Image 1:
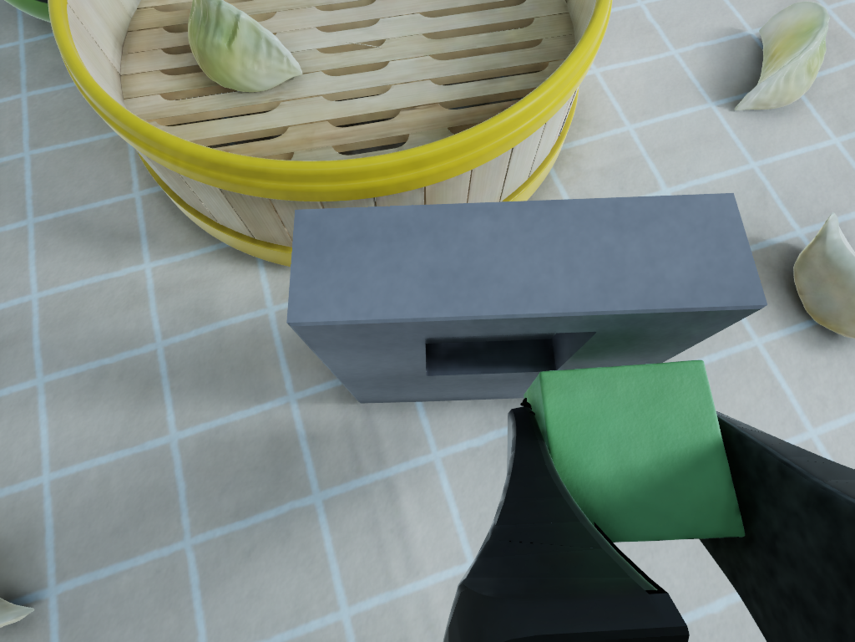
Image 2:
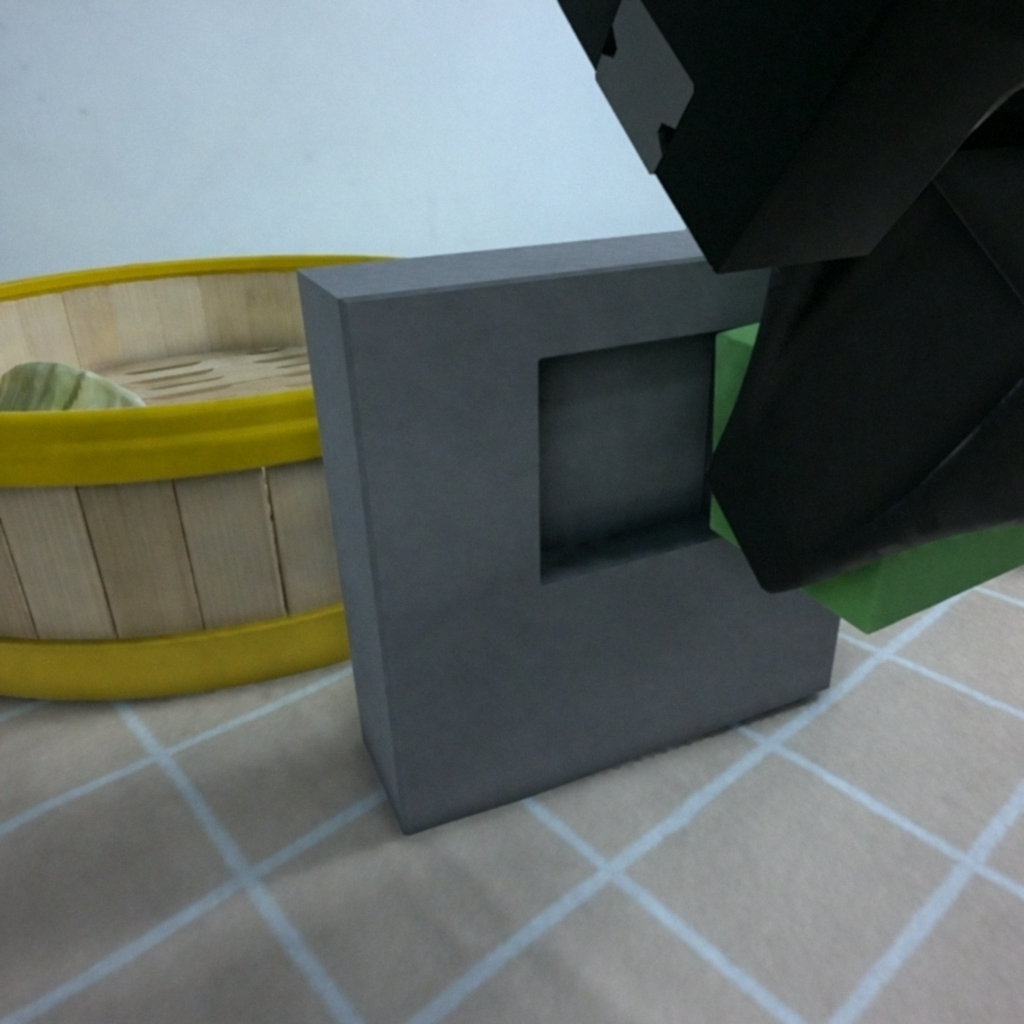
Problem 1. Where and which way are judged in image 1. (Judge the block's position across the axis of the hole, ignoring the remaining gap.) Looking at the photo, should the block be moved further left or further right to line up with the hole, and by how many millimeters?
Further left, 24.3 mm
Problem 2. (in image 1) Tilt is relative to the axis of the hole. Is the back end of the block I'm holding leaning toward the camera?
No.
